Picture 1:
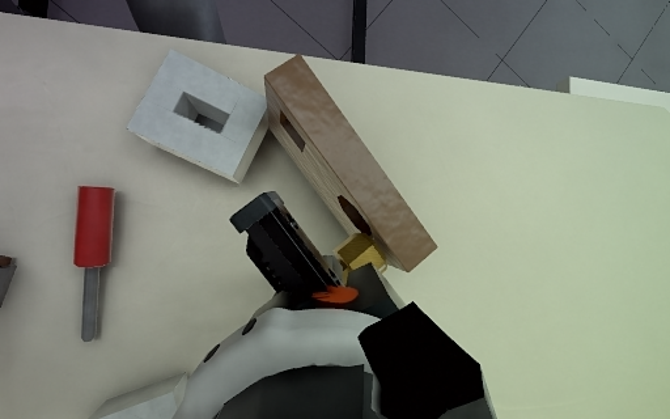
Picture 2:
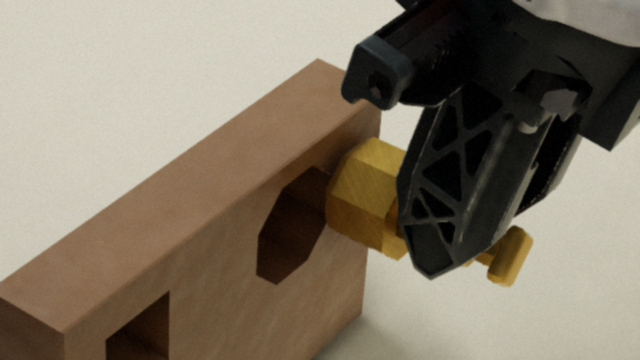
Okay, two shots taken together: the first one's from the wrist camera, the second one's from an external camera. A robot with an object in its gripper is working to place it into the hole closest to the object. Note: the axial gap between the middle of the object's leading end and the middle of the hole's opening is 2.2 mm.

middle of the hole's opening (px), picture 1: (354,217)
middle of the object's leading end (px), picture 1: (373,247)
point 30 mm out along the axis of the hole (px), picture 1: (314,249)
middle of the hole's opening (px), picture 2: (295,225)
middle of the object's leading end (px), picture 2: (350,182)
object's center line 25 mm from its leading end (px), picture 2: (430,219)
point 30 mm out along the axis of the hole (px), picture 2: (392,275)
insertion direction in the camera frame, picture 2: [-0.80, -0.40, 0.44]
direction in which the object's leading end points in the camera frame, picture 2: [-0.80, -0.38, 0.46]
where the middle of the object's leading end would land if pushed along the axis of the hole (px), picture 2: (343,179)
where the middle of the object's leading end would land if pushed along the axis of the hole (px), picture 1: (376,245)
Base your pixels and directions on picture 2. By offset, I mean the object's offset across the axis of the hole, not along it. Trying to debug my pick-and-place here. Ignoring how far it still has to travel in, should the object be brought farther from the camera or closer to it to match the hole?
Closer
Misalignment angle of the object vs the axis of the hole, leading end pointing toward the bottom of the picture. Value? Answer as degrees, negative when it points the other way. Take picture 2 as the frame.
+1.2
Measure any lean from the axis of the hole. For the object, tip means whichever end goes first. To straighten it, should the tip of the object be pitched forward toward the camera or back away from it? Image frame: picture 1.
The tip should be pitched forward toward the camera.
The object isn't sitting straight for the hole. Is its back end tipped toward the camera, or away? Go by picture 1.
Toward
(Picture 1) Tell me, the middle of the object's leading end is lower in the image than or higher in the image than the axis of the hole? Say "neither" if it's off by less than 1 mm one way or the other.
lower
